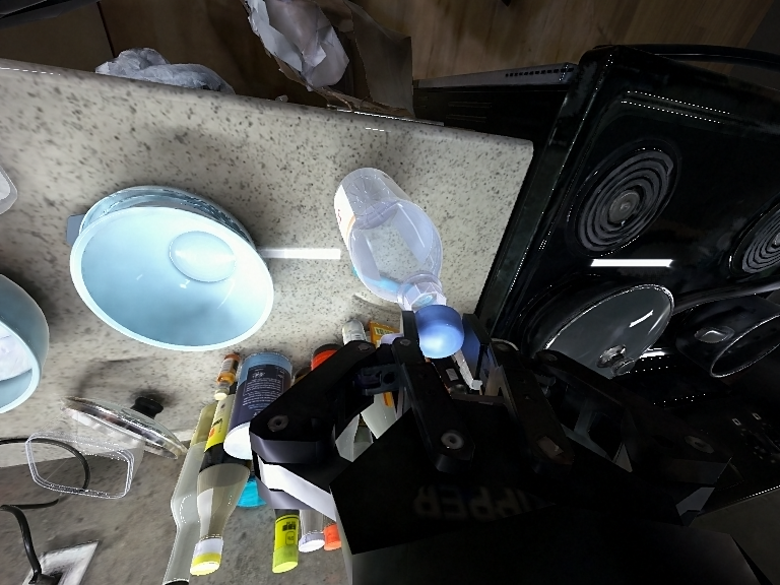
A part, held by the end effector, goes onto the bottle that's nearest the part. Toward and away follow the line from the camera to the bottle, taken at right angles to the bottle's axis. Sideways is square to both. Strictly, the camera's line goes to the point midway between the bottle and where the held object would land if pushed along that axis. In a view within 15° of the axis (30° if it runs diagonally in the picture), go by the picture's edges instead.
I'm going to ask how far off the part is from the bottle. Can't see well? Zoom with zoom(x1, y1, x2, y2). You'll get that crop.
zoom(380, 260, 490, 370)
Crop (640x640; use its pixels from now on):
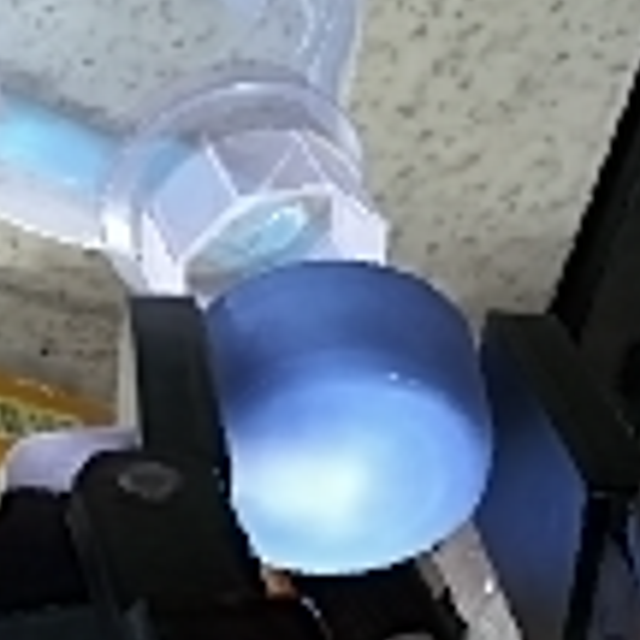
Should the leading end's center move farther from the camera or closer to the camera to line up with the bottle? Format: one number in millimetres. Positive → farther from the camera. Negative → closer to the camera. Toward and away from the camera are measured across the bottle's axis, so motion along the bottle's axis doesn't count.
-3.1
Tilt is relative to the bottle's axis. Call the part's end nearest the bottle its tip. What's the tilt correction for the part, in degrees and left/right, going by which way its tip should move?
14° left
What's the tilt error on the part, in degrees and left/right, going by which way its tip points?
14° right
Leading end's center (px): x=323, y=373
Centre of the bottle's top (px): x=279, y=280
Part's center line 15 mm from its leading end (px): x=339, y=477
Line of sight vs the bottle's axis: 43°
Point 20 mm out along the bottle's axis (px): x=346, y=398
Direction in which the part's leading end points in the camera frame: [0.02, -0.60, 0.80]
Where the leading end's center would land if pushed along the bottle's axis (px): x=282, y=301
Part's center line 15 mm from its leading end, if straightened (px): x=378, y=471
